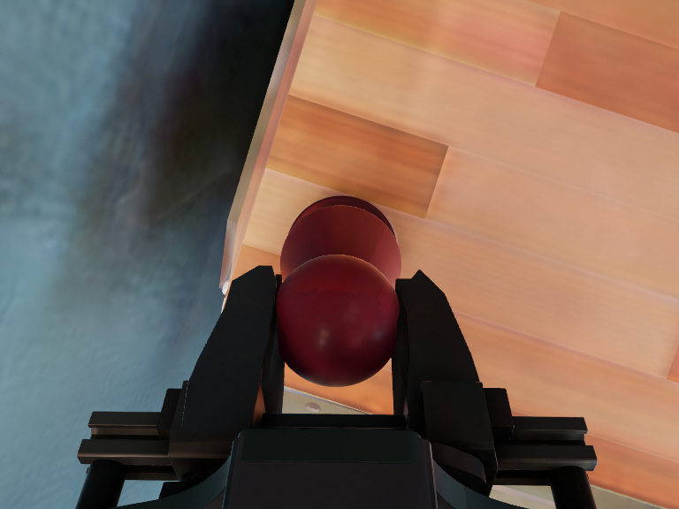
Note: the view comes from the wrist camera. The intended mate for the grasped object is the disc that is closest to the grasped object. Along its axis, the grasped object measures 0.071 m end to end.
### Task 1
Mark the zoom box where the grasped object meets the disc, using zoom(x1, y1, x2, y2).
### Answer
zoom(270, 150, 500, 380)
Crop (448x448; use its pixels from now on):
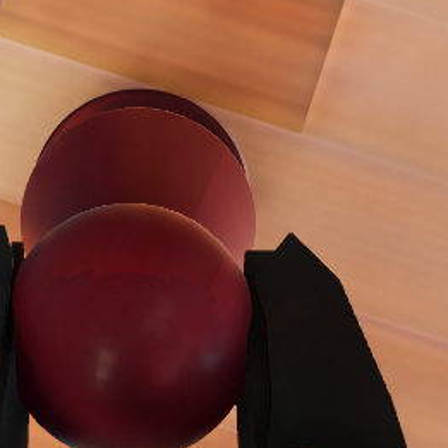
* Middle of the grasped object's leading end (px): (138, 222)
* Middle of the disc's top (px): (139, 198)
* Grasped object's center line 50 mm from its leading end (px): (131, 319)
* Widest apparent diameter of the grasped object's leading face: 234 px
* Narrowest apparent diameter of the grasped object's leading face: 226 px
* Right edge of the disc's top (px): (249, 198)
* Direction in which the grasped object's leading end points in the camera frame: [0.02, -0.23, 0.97]
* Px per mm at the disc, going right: 5.4
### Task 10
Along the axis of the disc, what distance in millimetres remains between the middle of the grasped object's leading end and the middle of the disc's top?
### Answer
Hard to tell from nearly end-on: roughly 0 to 23 mm. A side view would help.
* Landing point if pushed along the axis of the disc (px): (139, 212)
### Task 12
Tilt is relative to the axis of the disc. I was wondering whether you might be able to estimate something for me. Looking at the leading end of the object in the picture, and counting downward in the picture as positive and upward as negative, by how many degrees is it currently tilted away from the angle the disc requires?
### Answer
-9°
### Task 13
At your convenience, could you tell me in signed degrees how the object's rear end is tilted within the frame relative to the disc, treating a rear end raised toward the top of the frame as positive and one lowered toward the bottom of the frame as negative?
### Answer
-9°
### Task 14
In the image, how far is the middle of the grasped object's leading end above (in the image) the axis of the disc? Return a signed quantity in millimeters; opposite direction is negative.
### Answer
-3
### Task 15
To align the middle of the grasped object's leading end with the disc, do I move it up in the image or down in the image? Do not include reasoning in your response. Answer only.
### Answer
Up
